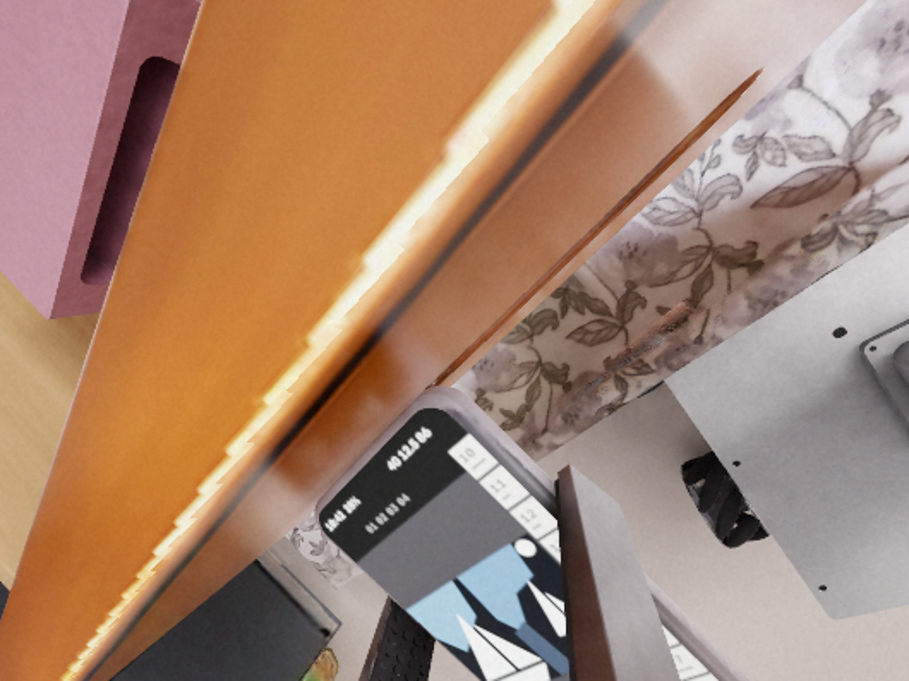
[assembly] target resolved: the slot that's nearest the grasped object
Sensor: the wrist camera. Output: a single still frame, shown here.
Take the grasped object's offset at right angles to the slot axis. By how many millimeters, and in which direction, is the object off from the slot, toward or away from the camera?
2.4 mm away from the camera
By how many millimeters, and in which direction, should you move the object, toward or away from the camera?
2.4 mm toward the camera
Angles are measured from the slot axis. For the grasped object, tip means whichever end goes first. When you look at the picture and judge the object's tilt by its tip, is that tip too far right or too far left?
The tip is too far left.
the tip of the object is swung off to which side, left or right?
left
